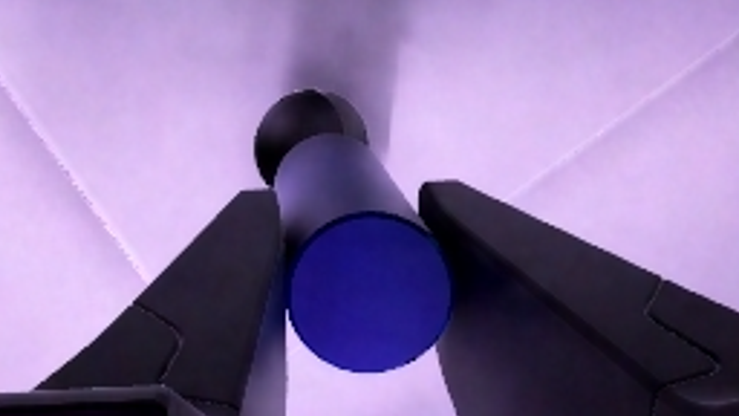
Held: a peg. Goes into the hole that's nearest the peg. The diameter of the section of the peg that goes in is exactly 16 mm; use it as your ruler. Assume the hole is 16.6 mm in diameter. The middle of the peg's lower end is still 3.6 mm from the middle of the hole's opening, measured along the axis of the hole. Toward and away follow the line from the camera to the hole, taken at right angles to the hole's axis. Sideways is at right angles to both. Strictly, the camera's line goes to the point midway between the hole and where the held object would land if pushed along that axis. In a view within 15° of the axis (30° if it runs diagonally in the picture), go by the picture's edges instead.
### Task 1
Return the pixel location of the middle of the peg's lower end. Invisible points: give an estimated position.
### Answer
(330, 188)

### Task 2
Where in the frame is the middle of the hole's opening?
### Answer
(311, 147)

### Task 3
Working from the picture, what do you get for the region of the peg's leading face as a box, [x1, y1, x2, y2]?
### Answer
[274, 132, 386, 242]

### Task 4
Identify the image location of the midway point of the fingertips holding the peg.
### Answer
(335, 230)

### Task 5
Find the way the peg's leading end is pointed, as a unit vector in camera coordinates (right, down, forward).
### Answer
[0.03, -0.16, 0.99]

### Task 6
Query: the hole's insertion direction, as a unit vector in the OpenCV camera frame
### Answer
[-0.14, -0.12, 0.98]

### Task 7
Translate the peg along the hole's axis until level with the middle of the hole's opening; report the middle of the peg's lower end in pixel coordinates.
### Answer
(323, 184)

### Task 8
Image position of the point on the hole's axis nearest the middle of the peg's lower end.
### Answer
(317, 150)

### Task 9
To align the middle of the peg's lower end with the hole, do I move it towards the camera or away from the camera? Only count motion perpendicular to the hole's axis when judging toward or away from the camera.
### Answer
Towards

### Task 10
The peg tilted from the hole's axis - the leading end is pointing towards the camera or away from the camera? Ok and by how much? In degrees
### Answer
Away, 7°
